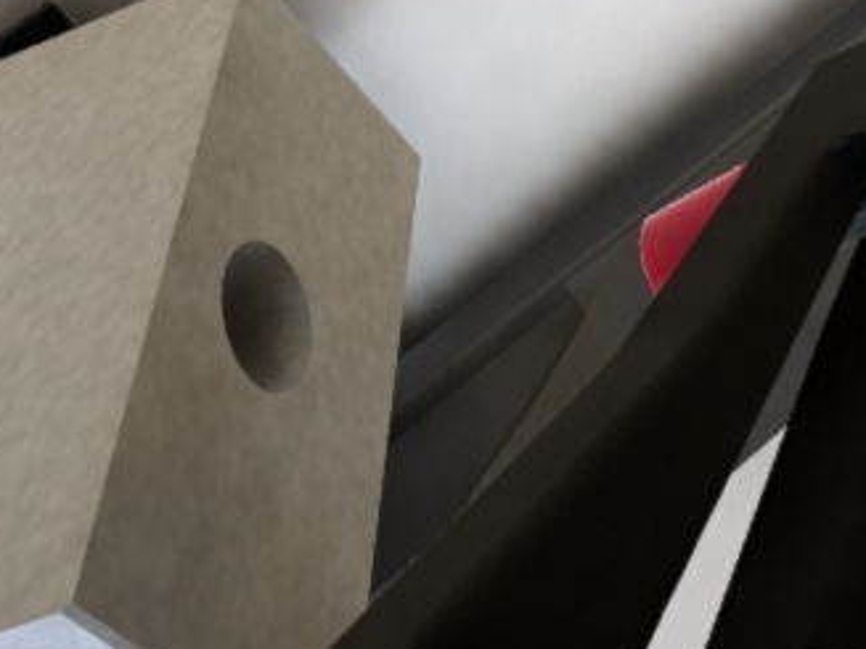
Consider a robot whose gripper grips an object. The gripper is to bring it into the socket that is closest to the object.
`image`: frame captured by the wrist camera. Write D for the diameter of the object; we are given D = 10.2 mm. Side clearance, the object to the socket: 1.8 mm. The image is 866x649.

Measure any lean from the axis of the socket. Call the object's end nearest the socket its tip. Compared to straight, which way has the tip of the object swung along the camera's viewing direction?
Away from the camera
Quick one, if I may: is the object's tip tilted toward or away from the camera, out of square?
Away
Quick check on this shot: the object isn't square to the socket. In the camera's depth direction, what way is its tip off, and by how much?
Away from the camera, 8°
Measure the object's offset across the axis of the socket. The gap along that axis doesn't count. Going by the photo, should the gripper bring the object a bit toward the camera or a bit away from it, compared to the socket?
A bit toward the camera, 7.1 mm.
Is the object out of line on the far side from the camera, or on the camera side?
On the far side from the camera, 7.1 mm.
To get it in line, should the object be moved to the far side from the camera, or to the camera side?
To the camera side, 7.1 mm.
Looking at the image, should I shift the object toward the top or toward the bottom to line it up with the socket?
Shift it toward the top of the image.
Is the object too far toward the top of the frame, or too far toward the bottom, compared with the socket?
Too far toward the bottom
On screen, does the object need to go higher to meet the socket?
Yes
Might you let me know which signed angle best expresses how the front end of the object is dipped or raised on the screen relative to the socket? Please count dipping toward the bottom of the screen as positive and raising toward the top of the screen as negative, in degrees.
+8°
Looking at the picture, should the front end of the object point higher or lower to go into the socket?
higher
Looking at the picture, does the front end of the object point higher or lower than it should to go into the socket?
lower
